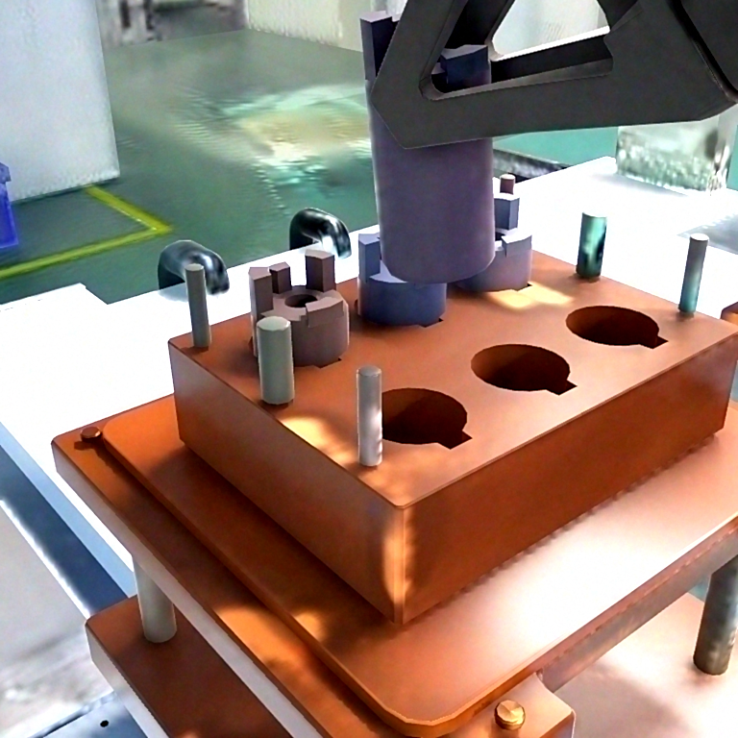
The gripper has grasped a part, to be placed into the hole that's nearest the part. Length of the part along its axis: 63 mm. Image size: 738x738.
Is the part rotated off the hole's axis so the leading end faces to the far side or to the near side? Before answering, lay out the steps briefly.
If it were straight, the part would be seen about 68° from end-on
It's seen about 64° from end-on
Its top leans 68 - 64 = 4° to the near side, so its leading end points to the far side
Answer: far side

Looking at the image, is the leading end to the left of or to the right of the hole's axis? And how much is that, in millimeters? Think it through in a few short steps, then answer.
Leading end at (438, 260), hole at (419, 417)
Gap along the axis ≈ 40.3 mm
Pushed straight in, it lands at (434, 393)
Its miss has a component of 15.3 px right
Scale that way ≈ 3.64 px/mm
Offset = 15.3 / 3.64 = 4.2 mm
Answer: right, 4.2 mm

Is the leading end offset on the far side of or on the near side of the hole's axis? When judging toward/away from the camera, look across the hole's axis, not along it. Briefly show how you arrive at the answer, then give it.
Leading end at (438, 260), hole at (419, 417)
Gap along the axis ≈ 40.3 mm
Pushed straight in, it lands at (434, 393)
Its miss has a component of 24.6 px to the far side
Scale that way ≈ 1.89 px/mm
Offset = 24.6 / 1.89 = 13.0 mm
Answer: far side

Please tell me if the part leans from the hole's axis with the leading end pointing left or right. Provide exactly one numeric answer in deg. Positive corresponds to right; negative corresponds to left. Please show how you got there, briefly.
Leading end at (438, 260)
20 mm back along its center line: (434, 187)
If it were straight, that would be at (440, 185)
The difference has a component of 6.1 px left
At about 4.02 px/mm, that's 6.1 / 4.02 = 1.5 mm
Its top leans asin(1.5 / 20) = 4° that way, so its leading end points right
Answer: 4

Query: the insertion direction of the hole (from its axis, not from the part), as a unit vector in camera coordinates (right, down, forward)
[0.01, 0.87, 0.49]

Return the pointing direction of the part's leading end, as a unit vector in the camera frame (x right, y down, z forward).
[0.09, 0.84, 0.54]

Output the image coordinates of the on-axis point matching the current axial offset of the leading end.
(421, 279)
